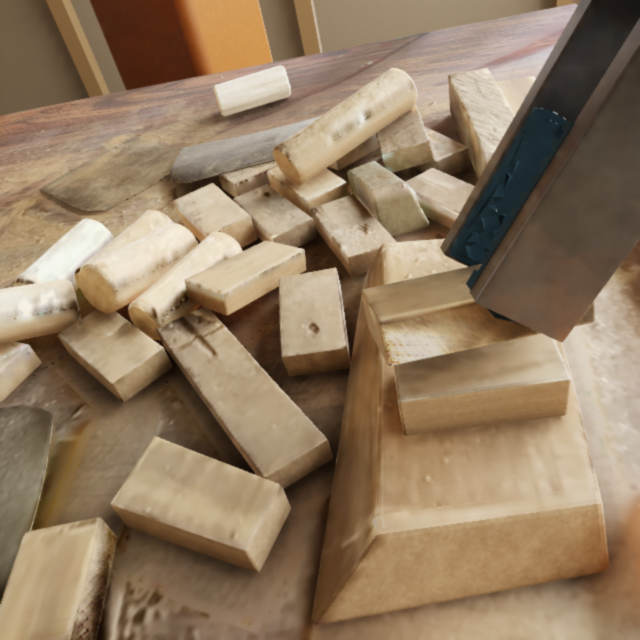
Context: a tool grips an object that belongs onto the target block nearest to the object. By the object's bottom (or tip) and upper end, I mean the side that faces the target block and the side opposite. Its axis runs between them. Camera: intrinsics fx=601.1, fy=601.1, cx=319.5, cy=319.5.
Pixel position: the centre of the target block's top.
(474, 357)
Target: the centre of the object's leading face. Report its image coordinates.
(474, 327)
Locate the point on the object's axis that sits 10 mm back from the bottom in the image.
(469, 292)
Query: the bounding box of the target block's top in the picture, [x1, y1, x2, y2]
[387, 314, 574, 403]
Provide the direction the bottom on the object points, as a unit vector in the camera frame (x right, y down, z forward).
[0.22, 0.89, 0.41]
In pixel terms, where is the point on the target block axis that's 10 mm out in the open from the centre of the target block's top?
(473, 330)
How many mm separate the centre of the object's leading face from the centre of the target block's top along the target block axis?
10.6 mm
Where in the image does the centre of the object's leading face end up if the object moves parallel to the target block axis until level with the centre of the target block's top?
(475, 355)
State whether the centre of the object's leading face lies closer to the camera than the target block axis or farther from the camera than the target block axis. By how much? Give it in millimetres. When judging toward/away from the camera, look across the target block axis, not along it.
0.5 mm farther
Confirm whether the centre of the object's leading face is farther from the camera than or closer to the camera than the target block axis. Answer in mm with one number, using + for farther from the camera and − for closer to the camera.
0.5
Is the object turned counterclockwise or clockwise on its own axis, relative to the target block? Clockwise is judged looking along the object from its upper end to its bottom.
counterclockwise
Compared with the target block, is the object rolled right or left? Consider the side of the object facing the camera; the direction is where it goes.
right
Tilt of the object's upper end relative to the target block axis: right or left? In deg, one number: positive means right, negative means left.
-5
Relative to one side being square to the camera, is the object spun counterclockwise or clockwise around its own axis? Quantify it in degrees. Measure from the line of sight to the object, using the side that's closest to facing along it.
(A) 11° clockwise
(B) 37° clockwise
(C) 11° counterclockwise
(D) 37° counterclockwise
C
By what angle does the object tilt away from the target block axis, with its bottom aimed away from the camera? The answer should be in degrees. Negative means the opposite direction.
-16
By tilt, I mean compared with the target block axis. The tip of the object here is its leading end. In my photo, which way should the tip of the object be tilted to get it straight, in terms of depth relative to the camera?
Away from the camera
